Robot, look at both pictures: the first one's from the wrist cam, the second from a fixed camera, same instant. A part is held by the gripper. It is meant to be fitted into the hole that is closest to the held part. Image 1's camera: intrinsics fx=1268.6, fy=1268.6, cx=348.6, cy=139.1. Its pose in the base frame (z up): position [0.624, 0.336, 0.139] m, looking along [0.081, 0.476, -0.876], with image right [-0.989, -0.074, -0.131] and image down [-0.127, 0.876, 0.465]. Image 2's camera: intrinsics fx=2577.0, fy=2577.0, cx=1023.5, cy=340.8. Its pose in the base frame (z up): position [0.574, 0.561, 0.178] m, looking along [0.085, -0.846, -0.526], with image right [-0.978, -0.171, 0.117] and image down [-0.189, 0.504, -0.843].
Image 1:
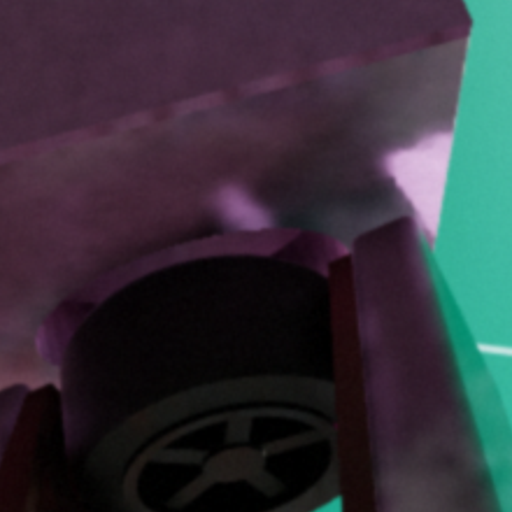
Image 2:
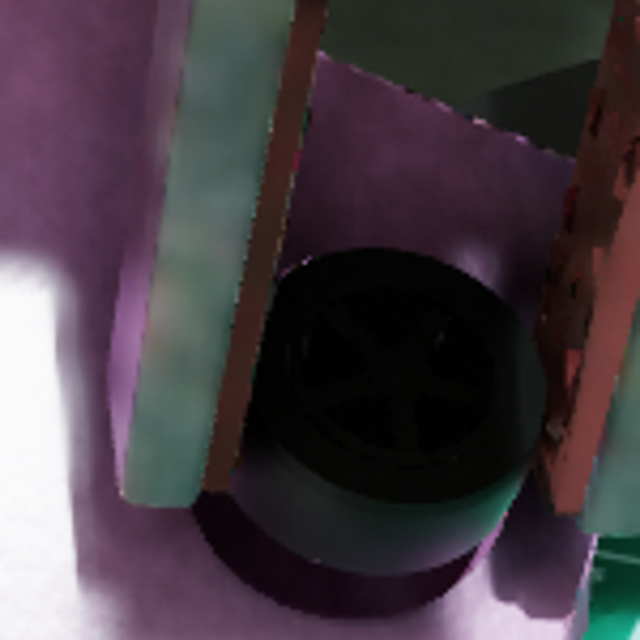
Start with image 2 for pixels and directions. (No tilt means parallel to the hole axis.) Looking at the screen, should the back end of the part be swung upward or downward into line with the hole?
downward
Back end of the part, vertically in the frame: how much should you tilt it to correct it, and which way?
16°, down
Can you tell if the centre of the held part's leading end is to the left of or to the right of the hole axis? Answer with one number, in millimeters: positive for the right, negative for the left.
+0.2
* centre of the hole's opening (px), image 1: [197, 306]
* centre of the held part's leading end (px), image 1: [211, 346]
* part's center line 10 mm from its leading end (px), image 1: [232, 453]
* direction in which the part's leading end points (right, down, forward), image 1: [-0.23, -0.70, 0.67]
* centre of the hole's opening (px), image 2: [352, 457]
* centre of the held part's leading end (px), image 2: [365, 445]
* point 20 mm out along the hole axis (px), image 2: [409, 392]
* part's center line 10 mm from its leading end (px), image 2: [395, 379]
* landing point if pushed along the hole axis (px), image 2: [355, 456]
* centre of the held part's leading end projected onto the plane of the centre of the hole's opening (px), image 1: [200, 305]
